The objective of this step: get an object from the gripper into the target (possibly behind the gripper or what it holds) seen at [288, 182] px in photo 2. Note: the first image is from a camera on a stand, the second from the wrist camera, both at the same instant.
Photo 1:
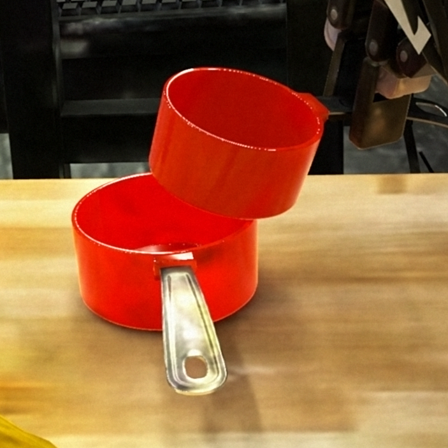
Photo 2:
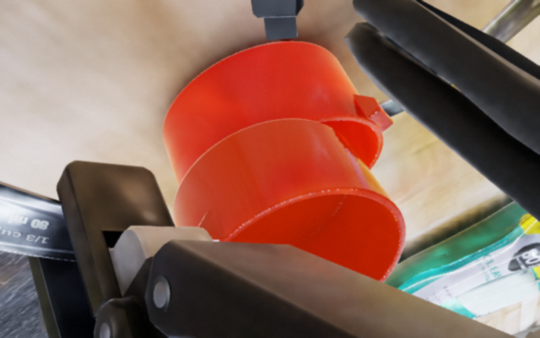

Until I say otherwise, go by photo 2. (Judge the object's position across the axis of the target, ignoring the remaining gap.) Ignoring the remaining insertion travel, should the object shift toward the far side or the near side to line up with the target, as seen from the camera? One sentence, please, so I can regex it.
It should shift toward the far side.

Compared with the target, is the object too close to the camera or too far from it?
Too close

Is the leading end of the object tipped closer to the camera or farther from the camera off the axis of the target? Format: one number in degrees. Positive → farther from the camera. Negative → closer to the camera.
16.7
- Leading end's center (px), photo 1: (223, 179)
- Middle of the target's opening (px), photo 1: (164, 210)
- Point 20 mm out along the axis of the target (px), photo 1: (161, 163)
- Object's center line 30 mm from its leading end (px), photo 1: (242, 112)
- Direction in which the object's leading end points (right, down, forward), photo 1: [-0.19, 0.81, 0.55]
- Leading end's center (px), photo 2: (265, 193)
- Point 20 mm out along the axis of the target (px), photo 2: (311, 232)
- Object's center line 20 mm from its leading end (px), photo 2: (287, 240)
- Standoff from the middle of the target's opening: 10.4 mm
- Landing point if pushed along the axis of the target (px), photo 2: (253, 166)
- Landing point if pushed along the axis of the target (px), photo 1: (224, 203)

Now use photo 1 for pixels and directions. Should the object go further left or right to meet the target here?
left

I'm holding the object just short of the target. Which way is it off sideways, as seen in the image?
Right.
